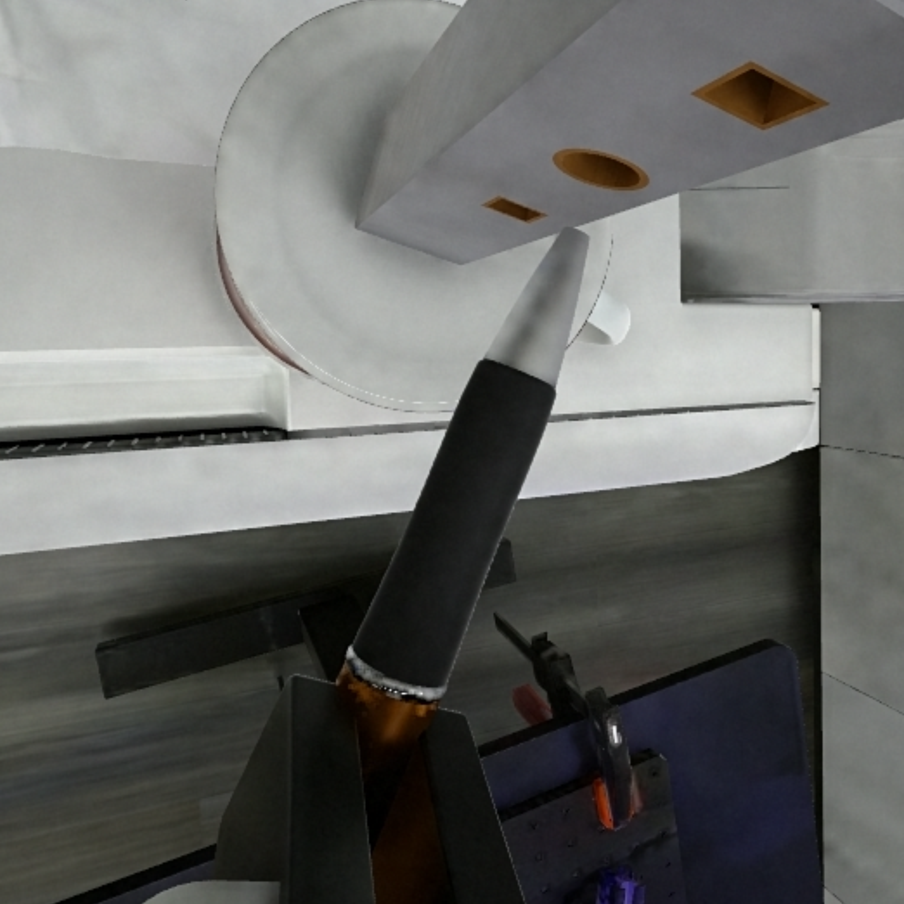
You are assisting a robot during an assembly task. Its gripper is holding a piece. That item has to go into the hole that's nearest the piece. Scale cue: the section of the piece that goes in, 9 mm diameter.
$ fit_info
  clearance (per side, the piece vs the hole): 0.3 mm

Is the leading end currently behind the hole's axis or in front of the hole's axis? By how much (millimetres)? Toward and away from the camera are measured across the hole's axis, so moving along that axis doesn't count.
Behind, 0.3 mm
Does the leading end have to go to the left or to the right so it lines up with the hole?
Right
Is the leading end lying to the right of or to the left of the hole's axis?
Left
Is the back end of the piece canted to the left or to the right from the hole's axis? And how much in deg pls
Left, 7 degrees
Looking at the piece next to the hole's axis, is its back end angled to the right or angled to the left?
Left
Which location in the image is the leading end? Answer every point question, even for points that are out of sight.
[576, 233]
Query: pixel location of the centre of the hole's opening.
[600, 170]
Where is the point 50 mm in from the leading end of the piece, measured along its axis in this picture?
[414, 627]
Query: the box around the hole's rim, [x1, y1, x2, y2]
[561, 152, 640, 187]
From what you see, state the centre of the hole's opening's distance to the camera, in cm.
9.6 cm
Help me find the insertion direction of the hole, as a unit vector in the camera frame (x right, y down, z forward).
[0.26, -0.96, 0.06]
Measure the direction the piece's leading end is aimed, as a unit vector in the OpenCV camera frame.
[0.38, -0.92, 0.06]
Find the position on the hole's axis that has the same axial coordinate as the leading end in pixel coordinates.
[583, 234]
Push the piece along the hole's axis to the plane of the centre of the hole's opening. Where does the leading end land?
[593, 169]
